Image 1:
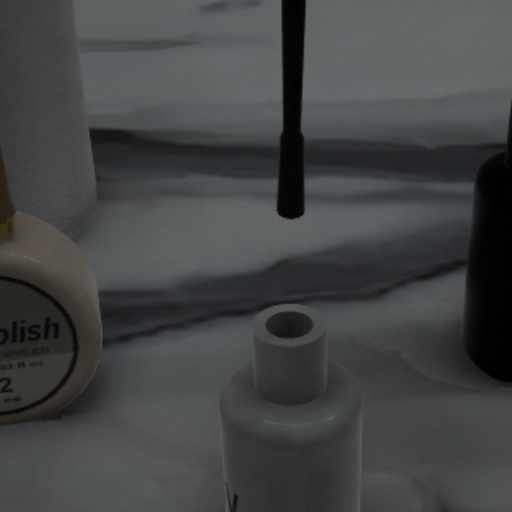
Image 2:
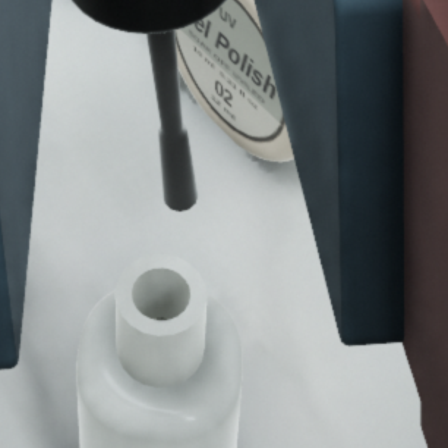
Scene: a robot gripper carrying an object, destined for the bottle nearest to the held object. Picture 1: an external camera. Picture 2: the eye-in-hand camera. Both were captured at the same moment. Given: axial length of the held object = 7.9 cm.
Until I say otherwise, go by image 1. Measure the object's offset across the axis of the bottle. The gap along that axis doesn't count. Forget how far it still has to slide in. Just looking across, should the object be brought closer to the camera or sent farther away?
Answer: closer

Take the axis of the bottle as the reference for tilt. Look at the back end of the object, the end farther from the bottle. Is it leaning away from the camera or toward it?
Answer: Toward it

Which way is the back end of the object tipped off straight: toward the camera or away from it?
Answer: The back end is tipped toward the camera.

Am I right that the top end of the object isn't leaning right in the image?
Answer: No

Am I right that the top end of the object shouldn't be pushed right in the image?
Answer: Yes
